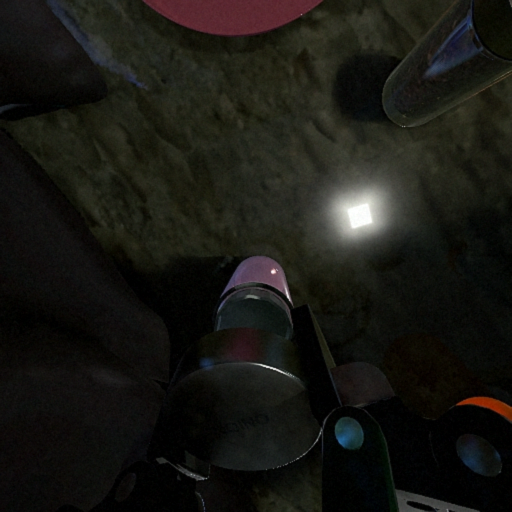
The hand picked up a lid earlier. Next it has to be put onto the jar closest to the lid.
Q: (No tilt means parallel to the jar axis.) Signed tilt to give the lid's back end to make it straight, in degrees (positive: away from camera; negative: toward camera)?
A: -11°

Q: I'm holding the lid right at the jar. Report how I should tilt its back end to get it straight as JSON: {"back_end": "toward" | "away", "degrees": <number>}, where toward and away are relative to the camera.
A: {"back_end": "toward", "degrees": 11}

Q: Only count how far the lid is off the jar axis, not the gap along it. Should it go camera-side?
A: No.

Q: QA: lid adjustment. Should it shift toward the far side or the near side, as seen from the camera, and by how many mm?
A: Far side, 2.4 mm

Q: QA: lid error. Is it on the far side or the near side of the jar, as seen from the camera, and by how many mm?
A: Near side, 2.4 mm
